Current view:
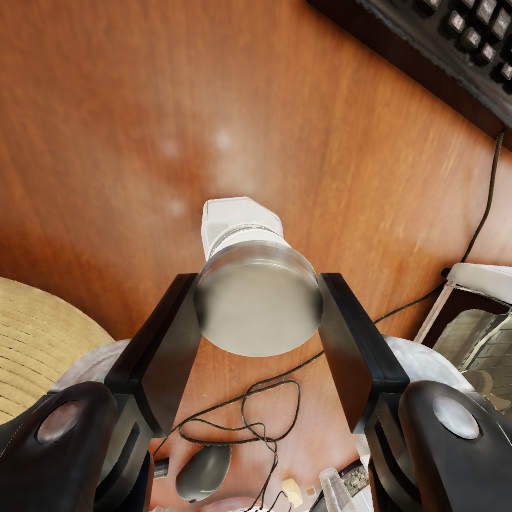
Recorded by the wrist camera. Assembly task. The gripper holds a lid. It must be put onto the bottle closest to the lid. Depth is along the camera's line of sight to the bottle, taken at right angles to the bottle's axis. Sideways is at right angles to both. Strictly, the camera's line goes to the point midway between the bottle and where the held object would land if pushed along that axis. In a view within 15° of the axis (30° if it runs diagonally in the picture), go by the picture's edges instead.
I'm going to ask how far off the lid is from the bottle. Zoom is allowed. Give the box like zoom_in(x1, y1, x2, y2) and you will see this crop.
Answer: zoom_in(140, 150, 370, 380)
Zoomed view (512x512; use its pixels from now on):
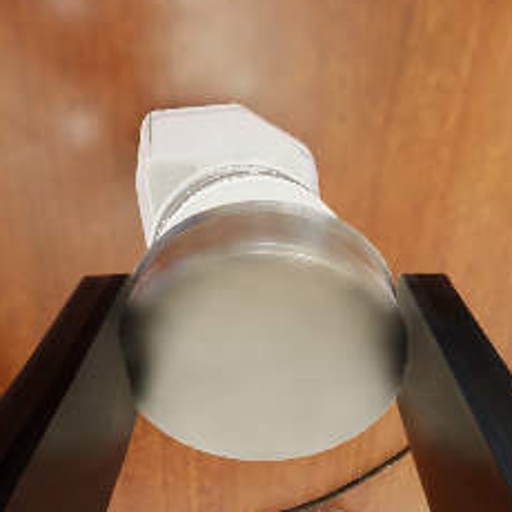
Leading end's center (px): (261,318)
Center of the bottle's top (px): (256,282)
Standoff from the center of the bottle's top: 11.7 mm
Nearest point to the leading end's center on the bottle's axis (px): (271,314)
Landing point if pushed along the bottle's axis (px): (248,285)
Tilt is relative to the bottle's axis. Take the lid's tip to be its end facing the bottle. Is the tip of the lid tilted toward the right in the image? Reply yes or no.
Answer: yes
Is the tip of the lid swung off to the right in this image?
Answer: Yes.
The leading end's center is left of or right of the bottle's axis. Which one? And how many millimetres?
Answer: Left, 1.7 mm
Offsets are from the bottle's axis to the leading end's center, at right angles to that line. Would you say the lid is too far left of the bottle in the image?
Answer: Yes
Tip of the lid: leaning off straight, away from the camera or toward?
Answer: Toward
